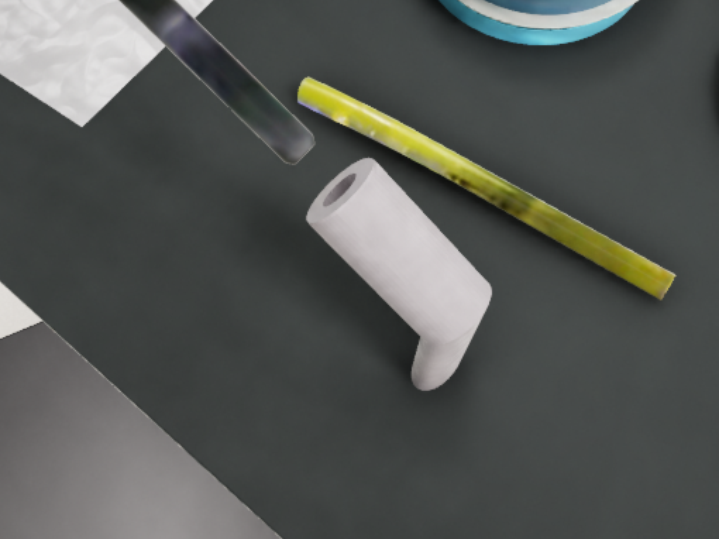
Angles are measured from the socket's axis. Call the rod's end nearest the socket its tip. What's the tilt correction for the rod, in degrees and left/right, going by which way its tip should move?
2° left
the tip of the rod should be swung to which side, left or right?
left
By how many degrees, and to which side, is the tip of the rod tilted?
2° to the right
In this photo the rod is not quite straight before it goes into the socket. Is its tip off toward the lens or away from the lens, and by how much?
Toward the lens, 15°
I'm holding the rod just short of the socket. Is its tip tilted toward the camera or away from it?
Toward the camera.
